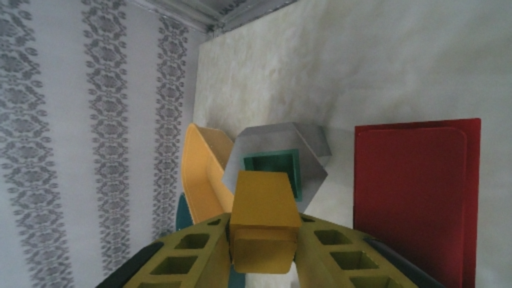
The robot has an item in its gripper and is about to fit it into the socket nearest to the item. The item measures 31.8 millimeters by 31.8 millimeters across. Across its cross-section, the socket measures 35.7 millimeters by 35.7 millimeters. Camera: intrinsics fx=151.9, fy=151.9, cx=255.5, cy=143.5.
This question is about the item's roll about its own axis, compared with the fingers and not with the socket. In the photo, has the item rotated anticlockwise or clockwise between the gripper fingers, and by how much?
It has rotated 5° clockwise between the fingers.
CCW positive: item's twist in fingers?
-5°
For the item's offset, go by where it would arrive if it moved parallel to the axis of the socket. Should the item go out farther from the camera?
No
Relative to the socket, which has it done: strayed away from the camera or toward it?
away
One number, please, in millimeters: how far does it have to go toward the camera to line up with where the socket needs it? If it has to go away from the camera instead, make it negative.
+6.1 mm
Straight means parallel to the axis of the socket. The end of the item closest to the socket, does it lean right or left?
It leans left.
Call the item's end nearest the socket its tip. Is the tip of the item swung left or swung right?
It's swung left.
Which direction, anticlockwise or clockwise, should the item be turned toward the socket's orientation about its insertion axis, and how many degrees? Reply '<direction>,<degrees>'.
anticlockwise,13
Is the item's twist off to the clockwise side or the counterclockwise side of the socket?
clockwise
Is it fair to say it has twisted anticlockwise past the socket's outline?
No
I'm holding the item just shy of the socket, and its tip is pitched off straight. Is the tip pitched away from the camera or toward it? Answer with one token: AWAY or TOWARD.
TOWARD
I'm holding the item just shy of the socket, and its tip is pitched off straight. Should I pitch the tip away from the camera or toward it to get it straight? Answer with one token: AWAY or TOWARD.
AWAY
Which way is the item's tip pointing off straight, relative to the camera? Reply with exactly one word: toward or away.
toward
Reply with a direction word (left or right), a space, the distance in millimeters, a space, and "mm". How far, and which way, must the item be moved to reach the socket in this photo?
right 5.7 mm
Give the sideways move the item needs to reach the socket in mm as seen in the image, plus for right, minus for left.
+5.7 mm
